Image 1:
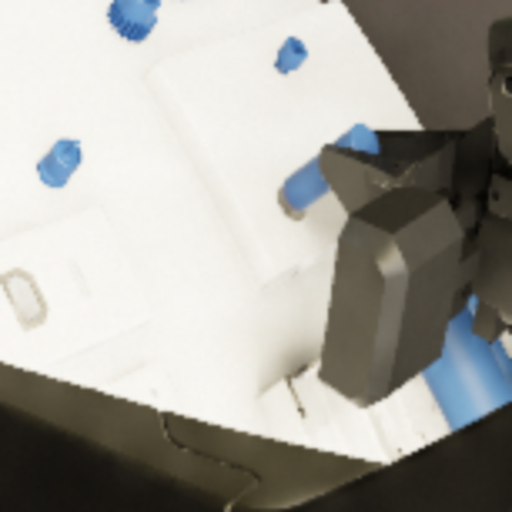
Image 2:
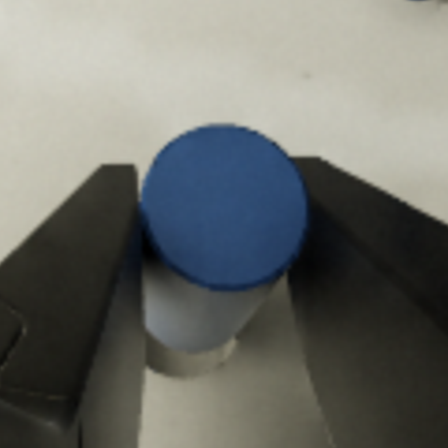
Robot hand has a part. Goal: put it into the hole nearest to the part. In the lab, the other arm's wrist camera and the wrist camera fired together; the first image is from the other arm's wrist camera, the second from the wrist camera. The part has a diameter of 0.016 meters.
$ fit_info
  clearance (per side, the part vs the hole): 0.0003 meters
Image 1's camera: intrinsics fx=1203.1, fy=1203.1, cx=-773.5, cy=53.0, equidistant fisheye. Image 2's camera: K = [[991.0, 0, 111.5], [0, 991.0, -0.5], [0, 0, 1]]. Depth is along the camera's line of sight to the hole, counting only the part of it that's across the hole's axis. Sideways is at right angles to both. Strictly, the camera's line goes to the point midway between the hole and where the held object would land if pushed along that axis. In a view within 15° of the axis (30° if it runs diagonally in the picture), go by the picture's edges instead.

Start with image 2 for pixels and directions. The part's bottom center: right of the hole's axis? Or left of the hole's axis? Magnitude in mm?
Right, 0.5 mm

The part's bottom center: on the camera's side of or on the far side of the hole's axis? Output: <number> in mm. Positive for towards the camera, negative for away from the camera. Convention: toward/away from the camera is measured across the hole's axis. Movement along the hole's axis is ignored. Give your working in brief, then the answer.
Image 2: bottom at [192, 292], hole at [179, 315]
Image 1: bottom at [296, 193], hole at [291, 202]
Let g be the gap along the axis, d the offset away from image 2's camera, and s the offset to the right in image 2
s ≈ 0.5 mm
In image 2 it looks 3.4 mm out along the axis: 0.29 g + 0.96 d - 0.01 s = 3.4
In image 1 it looks 3.9 mm out along the axis: 0.77 g + 0.38 d + 0.52 s = 3.9
Solving: g = 3.5 mm, d = 2.5 mm
=> -2.5

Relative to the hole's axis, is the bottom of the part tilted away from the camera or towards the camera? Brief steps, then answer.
Bottom at [192, 292]
30 mm back along its center line: [209, 246]
If it were straight, that would be at [224, 212]
The difference has a component of 36.1 px towards the camera
At about 8.37 px/mm, that's 36.1 / 8.37 = 4.3 mm
Its top leans asin(4.3 / 30) = 8° that way, so its bottom points away from the camera
=> Away
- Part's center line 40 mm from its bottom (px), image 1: [352, 151]
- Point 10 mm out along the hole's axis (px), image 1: [304, 190]
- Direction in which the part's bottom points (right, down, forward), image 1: [0.14, 0.48, 0.87]
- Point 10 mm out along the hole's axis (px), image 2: [188, 293]
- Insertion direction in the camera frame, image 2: [-0.05, 0.55, 0.83]
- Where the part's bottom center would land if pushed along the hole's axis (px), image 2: [189, 300]
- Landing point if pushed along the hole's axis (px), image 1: [291, 197]

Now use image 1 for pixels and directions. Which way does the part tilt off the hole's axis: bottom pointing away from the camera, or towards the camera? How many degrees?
Away, 5 deg

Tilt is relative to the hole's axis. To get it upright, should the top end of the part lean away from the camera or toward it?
away
